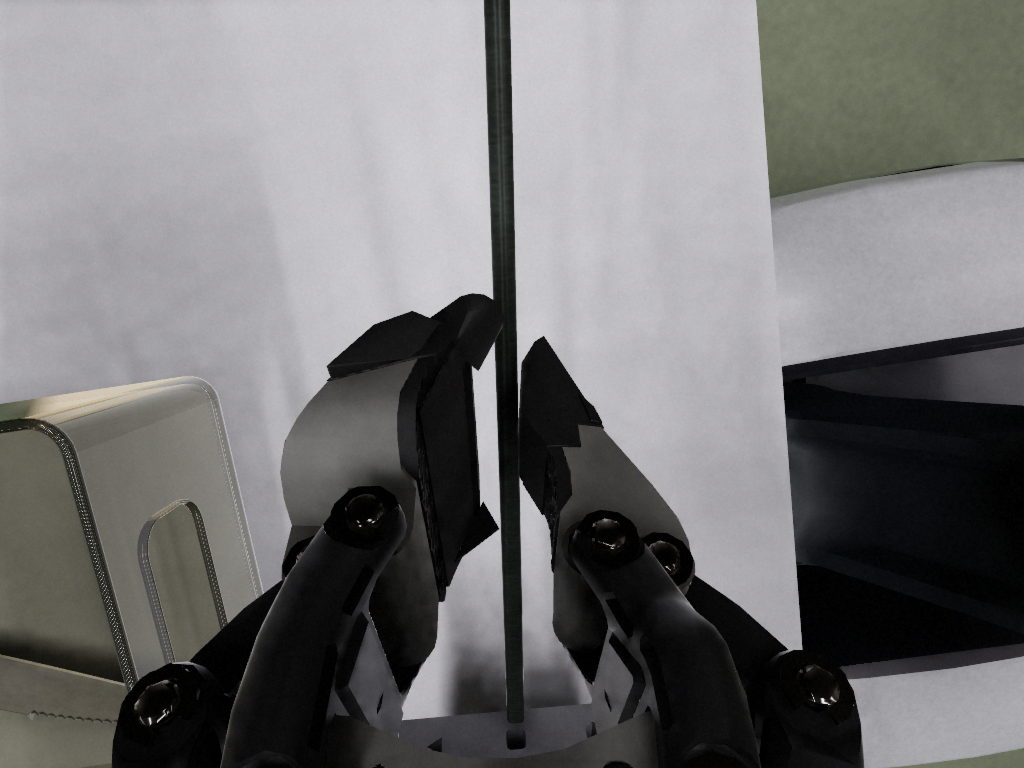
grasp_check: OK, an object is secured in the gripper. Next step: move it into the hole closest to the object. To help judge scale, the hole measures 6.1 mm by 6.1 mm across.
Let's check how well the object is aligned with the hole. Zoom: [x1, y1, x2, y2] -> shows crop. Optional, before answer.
[460, 648, 580, 768]
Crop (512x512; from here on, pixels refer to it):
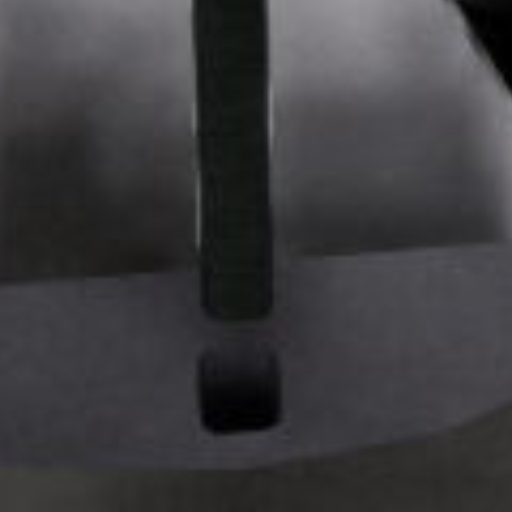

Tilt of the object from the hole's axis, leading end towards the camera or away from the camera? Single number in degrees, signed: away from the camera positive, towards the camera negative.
-4

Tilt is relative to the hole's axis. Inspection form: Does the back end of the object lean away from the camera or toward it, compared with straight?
The back end leans 4° away from the camera.

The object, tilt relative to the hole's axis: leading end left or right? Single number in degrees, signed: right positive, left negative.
-1

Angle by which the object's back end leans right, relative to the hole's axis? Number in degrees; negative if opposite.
1

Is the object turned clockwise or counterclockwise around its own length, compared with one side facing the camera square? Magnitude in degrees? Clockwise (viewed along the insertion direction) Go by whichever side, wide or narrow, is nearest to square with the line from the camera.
0 deg

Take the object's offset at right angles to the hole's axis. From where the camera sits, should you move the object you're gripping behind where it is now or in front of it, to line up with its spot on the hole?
In front

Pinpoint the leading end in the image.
(237, 294)

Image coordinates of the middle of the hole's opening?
(239, 388)

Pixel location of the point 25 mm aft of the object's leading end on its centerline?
(231, 77)

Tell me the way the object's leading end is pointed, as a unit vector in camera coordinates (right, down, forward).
[0.02, 0.88, 0.47]

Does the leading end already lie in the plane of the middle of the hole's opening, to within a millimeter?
yes

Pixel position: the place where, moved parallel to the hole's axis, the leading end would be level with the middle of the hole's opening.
(237, 298)

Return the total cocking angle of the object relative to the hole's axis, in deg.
4 deg
